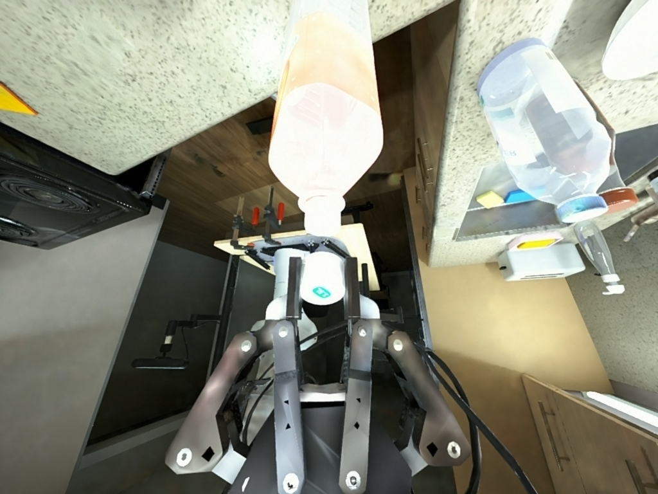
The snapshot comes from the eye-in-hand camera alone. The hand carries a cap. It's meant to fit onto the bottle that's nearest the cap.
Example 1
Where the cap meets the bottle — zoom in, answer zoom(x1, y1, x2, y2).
zoom(260, 220, 370, 330)
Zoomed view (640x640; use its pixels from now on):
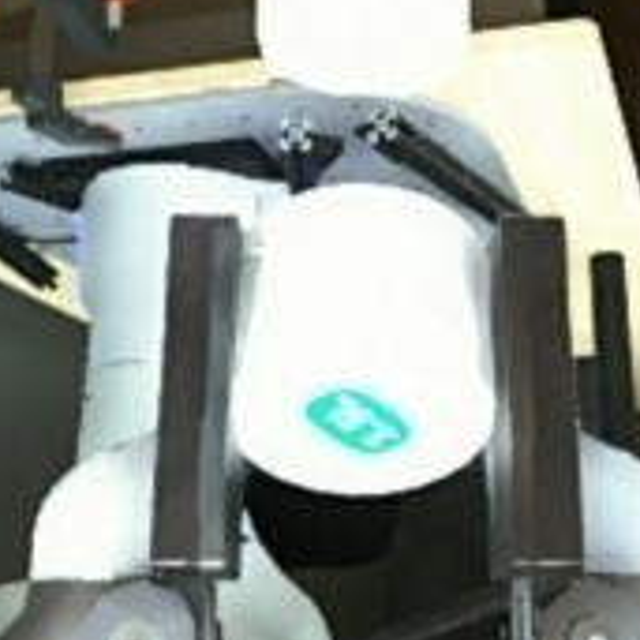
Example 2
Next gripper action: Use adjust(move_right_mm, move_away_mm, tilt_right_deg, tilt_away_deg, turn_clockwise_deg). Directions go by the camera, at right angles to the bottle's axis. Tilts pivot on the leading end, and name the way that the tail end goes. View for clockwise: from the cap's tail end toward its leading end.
adjust(0.1, -15.1, 0, 27, 0)
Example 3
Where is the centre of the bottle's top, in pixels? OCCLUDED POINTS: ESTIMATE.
(365, 50)
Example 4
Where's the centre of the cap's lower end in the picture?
(361, 275)
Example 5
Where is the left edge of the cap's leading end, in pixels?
(231, 274)
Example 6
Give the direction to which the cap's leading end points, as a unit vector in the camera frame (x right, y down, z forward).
[-0.02, -0.66, 0.75]
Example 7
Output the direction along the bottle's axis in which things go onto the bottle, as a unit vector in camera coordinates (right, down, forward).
[0.00, -0.93, 0.37]
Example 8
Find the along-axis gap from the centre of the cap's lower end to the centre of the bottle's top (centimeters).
2.30
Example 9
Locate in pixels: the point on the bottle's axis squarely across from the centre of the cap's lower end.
(362, 238)
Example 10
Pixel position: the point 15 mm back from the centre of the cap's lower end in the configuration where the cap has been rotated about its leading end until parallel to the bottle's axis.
(359, 399)
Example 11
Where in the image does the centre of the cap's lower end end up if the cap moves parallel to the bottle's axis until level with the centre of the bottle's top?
(363, 102)
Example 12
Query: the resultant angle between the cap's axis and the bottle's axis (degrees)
27
